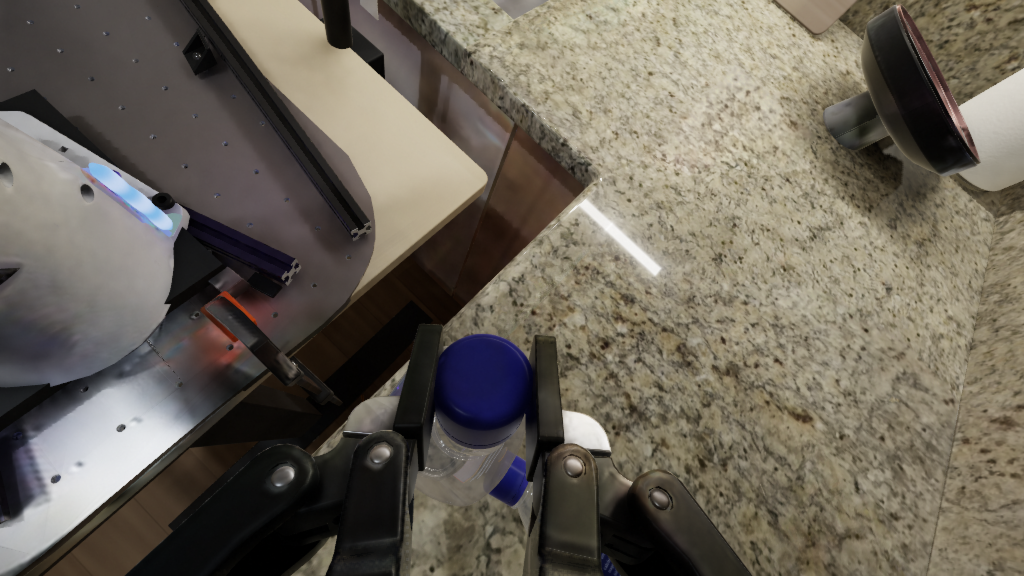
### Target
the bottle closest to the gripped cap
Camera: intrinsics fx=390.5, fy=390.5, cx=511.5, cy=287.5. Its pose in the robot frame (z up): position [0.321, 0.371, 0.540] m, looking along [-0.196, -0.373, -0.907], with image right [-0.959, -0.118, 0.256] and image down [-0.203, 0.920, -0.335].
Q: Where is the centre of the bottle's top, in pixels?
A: x=478, y=417

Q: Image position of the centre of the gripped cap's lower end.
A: x=480, y=402

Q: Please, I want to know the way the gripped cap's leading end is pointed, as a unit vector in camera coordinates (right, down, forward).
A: [-0.12, 0.61, 0.78]

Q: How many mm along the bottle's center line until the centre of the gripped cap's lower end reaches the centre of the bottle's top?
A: Hard to tell when looking along the axis: roughly 0 to 13 mm. A side view would help.

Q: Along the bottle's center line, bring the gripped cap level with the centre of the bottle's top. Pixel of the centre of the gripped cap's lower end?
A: x=476, y=404

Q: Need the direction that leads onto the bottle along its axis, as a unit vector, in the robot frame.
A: [0.00, 0.00, -1.00]

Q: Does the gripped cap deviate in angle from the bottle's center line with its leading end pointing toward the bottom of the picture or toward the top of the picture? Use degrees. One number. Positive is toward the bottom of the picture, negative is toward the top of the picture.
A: 17

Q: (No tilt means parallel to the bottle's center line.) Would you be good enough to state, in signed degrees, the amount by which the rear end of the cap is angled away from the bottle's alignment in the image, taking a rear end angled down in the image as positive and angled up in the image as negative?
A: -17°

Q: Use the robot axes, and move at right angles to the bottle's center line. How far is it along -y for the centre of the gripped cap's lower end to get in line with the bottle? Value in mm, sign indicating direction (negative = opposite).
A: -4.1

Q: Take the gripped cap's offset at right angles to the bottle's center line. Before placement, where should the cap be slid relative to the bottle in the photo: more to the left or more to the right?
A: It should be slid more to the right.

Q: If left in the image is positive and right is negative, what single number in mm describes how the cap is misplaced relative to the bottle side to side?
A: +1.0 mm

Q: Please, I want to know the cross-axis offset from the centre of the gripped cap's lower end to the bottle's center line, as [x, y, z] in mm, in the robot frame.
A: [-1.5, 4.1, 0.0]

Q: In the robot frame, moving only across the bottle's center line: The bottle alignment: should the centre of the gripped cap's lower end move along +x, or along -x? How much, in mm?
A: 1.5 mm -x

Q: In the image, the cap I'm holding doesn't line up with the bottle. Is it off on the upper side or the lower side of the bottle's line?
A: upper

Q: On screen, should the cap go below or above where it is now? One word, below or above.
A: below

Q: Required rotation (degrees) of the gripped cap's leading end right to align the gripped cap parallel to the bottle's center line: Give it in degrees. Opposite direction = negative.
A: -7

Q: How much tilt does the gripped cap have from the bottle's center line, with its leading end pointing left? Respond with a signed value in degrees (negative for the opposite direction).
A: -7
